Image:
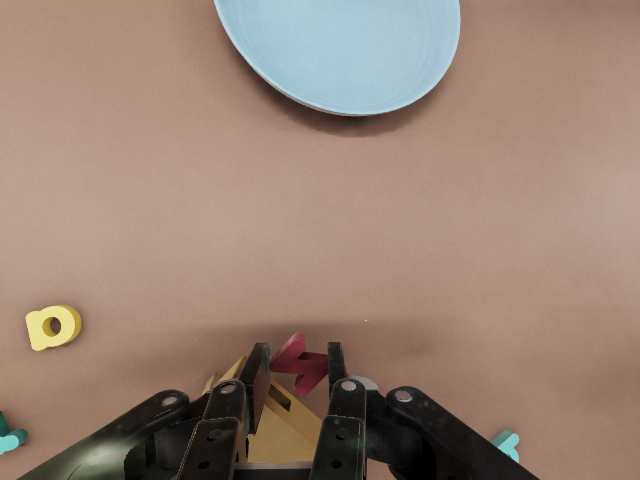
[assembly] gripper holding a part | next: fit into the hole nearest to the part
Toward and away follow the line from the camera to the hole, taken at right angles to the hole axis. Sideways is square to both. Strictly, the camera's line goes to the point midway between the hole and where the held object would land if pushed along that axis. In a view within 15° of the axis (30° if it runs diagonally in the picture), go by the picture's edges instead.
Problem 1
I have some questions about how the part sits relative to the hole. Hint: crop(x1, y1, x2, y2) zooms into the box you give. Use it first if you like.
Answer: crop(200, 320, 340, 460)
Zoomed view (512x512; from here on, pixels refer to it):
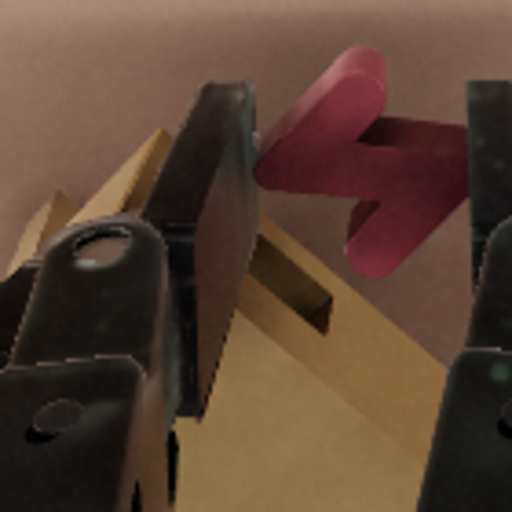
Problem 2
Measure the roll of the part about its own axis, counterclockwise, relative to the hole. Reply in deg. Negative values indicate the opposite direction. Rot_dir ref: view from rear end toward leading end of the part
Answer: +1
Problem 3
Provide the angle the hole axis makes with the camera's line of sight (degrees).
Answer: 59
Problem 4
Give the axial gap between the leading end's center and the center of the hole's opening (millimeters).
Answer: 15.6
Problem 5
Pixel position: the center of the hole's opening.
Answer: (267, 263)
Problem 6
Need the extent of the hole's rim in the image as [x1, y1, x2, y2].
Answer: [195, 191, 334, 338]
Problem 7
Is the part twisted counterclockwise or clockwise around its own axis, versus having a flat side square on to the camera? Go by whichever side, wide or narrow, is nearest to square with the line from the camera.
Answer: Counterclockwise
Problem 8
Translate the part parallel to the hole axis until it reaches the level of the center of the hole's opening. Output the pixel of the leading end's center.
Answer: (239, 290)
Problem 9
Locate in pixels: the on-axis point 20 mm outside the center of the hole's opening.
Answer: (357, 172)
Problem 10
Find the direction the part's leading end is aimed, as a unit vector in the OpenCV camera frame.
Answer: [-0.67, 0.73, 0.12]
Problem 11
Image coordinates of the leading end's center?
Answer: (313, 216)
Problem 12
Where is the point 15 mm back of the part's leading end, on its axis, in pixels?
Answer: (385, 141)
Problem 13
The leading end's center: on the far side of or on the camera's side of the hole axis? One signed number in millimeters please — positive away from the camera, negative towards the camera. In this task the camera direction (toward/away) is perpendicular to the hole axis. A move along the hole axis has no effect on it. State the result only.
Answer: -9.5
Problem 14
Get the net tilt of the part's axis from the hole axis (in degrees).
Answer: 1
